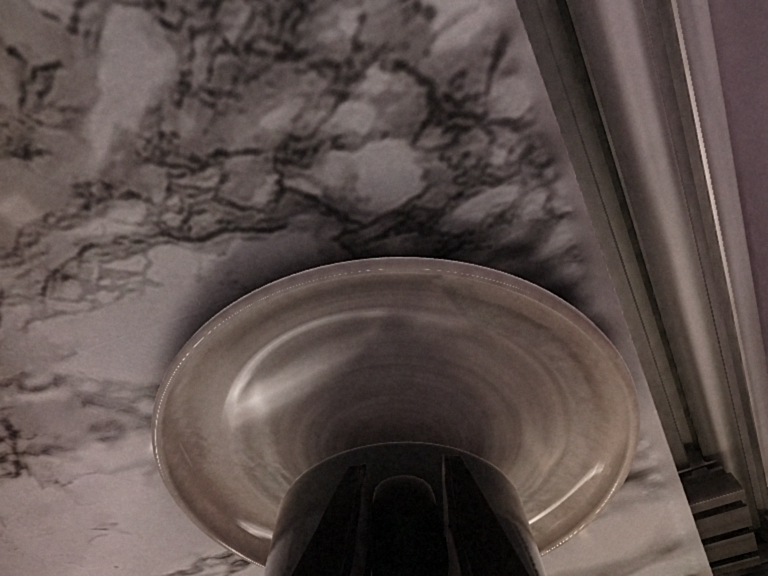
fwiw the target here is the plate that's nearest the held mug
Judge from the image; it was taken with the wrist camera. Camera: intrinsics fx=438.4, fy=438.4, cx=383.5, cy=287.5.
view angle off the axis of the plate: 53°
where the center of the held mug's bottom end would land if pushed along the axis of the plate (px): [398, 487]
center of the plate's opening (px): [396, 473]

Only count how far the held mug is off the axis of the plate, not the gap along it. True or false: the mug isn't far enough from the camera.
False

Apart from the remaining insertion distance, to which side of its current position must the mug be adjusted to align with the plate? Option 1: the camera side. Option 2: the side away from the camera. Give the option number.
1
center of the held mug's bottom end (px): [399, 510]
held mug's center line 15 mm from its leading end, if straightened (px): [401, 550]

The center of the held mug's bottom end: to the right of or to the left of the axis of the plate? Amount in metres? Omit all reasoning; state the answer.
right, 0.0006 m
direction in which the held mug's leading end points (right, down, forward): [-0.02, -0.56, 0.83]
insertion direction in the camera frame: [-0.01, -0.51, 0.86]

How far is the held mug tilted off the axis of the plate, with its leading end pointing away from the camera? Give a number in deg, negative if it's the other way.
-4

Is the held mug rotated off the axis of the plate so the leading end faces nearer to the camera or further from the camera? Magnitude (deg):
nearer, 4°
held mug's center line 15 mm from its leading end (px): [401, 551]
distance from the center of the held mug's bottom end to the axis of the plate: 0.0089 m
